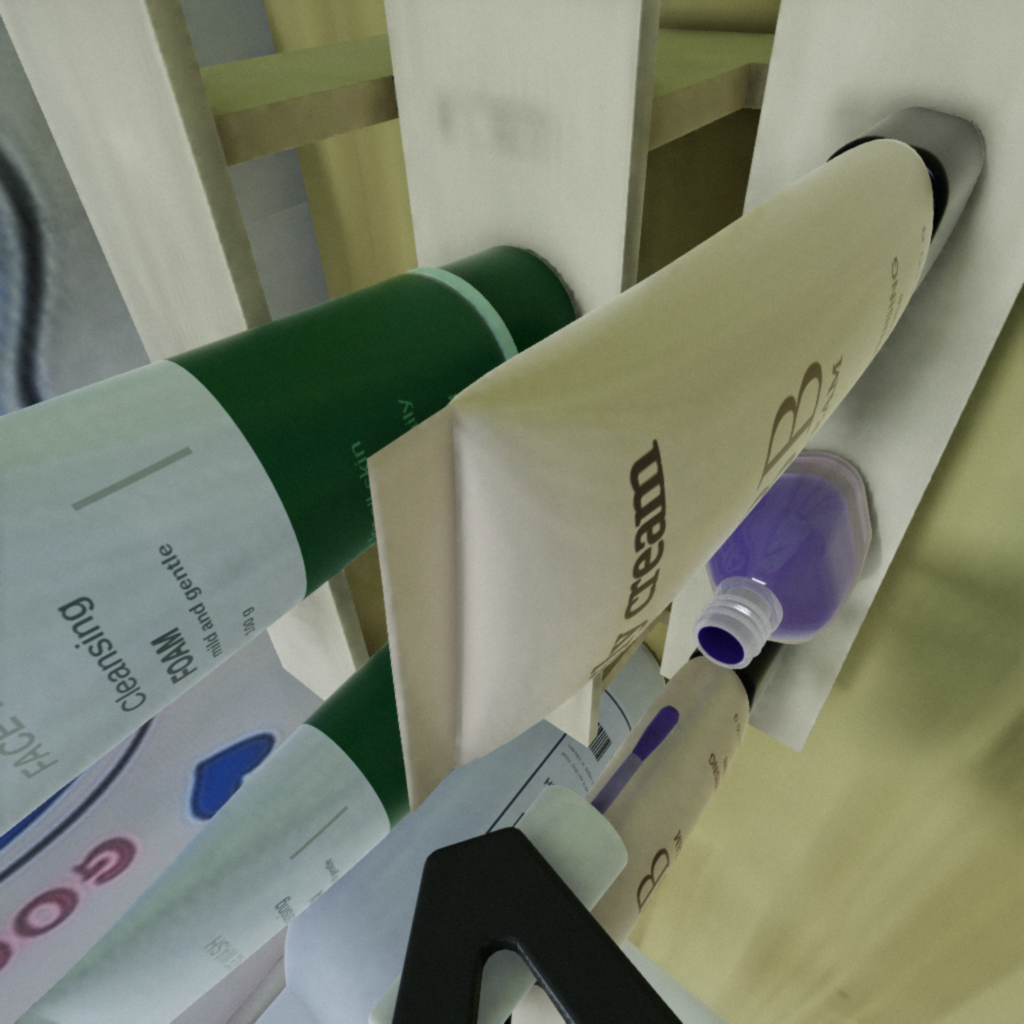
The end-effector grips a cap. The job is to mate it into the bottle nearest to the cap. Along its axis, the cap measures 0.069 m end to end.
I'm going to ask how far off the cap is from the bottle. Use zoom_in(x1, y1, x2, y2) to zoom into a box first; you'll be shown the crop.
zoom_in(550, 600, 800, 850)
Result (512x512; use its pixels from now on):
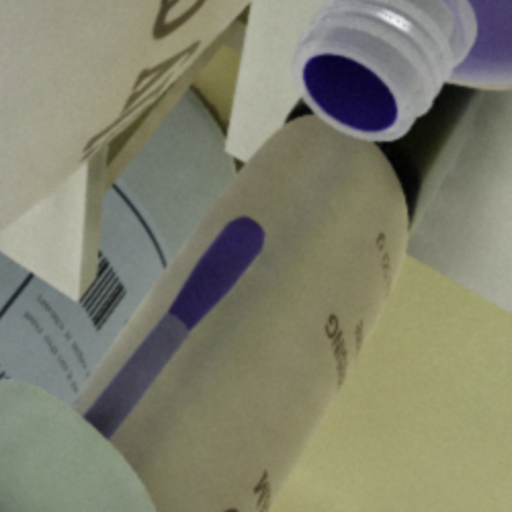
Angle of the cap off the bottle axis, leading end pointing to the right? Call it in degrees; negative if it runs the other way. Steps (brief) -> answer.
Leading end at [251, 227]
30 mm back along its center line: [53, 482]
If it were straight, that would be at [69, 494]
The difference has a component of 19.3 px to the left
At about 13.39 px/mm, that's 19.3 / 13.39 = 1.4 mm
Its rear end leans asin(1.4 / 30) = 3° that way, so its leading end points to the right
=> 3
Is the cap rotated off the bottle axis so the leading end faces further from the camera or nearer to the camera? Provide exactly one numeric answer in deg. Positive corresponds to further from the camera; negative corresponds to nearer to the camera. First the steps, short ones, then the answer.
If it were straight, the cap would be seen about 58° from end-on
It's seen about 59° from end-on
Its rear end leans 59 - 58 = 1° further from the camera, so its leading end points nearer to the camera
=> -1
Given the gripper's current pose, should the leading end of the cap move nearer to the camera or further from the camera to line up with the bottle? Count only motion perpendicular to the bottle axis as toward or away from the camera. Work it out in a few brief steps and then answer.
Leading end at [251, 227], bottle at [348, 93]
Gap along the axis ≈ 12.7 mm
Pushed straight in, it lands at [315, 135]
Its miss has a component of 52.8 px further from the camera
Scale that way ≈ 6.37 px/mm
Offset = 52.8 / 6.37 = 8.3 mm
=> nearer
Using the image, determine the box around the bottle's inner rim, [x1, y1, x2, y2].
[303, 55, 395, 131]
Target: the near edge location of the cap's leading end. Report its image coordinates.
[258, 218]
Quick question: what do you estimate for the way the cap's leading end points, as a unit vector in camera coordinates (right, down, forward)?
[0.66, -0.52, 0.55]
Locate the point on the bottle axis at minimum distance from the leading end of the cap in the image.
[283, 188]
